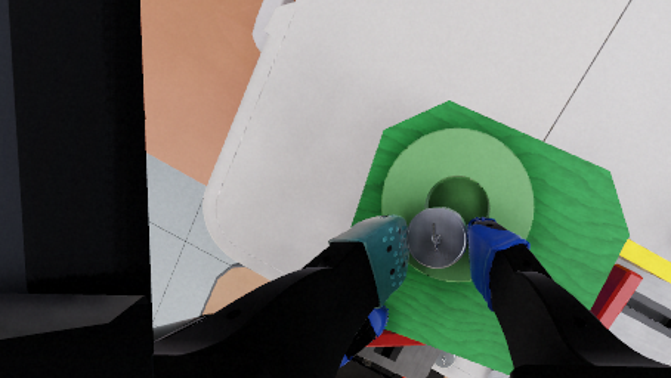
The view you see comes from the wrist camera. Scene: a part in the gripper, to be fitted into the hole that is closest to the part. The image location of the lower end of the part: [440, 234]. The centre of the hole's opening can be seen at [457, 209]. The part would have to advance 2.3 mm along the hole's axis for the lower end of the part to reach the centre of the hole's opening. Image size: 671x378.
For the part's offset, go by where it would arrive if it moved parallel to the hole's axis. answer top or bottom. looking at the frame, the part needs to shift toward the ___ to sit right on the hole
top
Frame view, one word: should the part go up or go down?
up
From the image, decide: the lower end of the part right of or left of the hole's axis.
left
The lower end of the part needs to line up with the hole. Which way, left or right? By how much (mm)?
7.5 mm right
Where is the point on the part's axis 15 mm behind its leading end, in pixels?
[436, 239]
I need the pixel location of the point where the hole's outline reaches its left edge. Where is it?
[424, 209]
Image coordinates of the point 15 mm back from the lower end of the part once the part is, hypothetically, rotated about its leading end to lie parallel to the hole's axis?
[436, 240]
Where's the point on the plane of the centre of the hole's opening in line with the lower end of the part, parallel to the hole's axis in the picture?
[440, 233]
